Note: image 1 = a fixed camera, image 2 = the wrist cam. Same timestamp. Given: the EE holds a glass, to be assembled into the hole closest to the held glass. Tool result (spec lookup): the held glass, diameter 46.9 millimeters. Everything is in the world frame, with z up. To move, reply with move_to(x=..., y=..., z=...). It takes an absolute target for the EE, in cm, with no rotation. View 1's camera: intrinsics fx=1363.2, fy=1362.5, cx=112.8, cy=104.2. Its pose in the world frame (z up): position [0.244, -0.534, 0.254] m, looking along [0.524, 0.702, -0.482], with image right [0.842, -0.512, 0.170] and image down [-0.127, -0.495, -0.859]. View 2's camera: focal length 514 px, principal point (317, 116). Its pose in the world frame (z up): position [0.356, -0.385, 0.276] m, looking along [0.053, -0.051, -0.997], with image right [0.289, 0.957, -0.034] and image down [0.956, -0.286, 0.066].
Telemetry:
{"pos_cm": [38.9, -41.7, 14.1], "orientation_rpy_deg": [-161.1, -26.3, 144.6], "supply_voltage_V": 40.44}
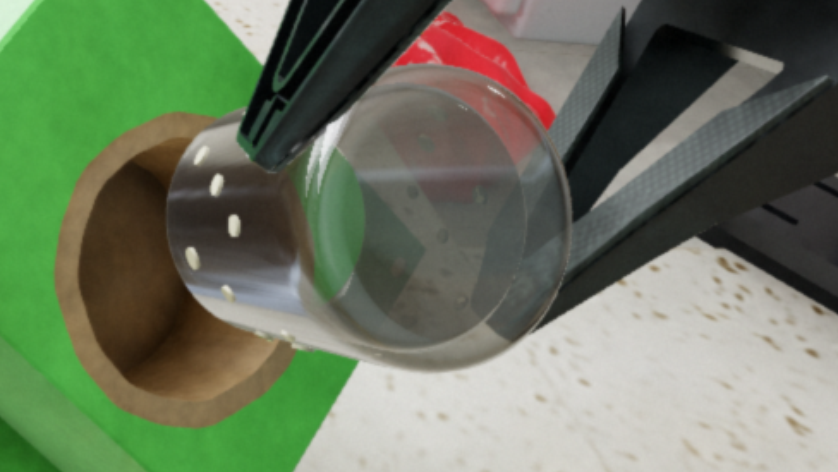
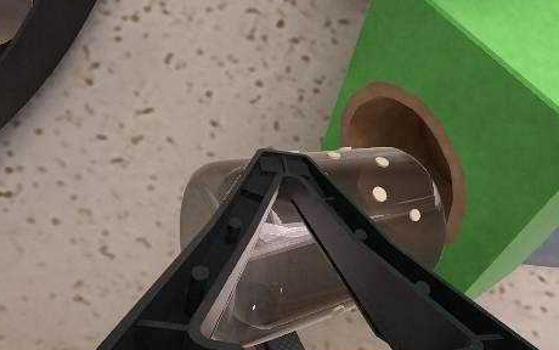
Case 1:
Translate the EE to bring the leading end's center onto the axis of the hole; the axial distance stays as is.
move_to(x=37.7, y=-42.1, z=13.5)
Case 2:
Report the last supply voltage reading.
40.44 V
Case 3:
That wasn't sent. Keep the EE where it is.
move_to(x=38.9, y=-41.7, z=14.1)
